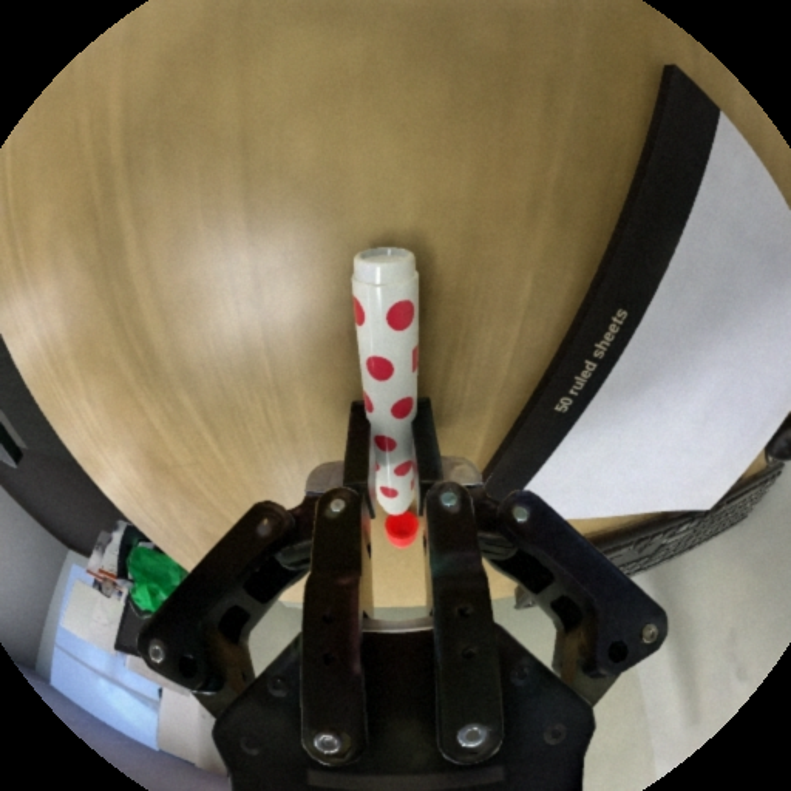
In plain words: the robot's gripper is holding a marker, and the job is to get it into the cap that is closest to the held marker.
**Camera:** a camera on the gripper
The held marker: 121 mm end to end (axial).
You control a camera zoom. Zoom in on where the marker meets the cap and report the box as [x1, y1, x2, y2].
[310, 430, 470, 590]
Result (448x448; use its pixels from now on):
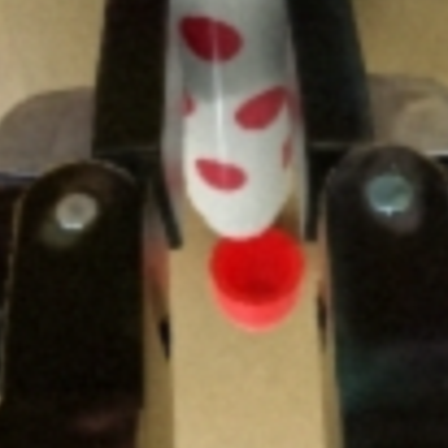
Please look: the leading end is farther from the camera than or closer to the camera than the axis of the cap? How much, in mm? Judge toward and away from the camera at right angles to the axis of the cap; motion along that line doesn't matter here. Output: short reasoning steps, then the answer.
Leading end at (241, 227), cap at (256, 264)
Gap along the axis ≈ 11.4 mm
Pushed straight in, it lands at (243, 256)
Its miss has a component of 8.4 px farther from the camera
Scale that way ≈ 4.64 px/mm
Offset = 8.4 / 4.64 = 1.8 mm
Answer: Farther, 1.8 mm
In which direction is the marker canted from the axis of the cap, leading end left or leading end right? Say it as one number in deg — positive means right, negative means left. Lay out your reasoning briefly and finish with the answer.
Leading end at (241, 227)
50 mm back along its center line: (232, 48)
If it were straight, that would be at (231, 46)
The difference has a component of 1.1 px right
At about 7.5 px/mm, that's 1.1 / 7.5 = 0.1 mm
Its rear end leans asin(0.1 / 50) = 0° that way
Answer: 0
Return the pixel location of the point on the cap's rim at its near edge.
(258, 296)
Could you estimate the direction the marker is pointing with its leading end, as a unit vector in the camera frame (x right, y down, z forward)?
[0.03, 0.76, 0.65]
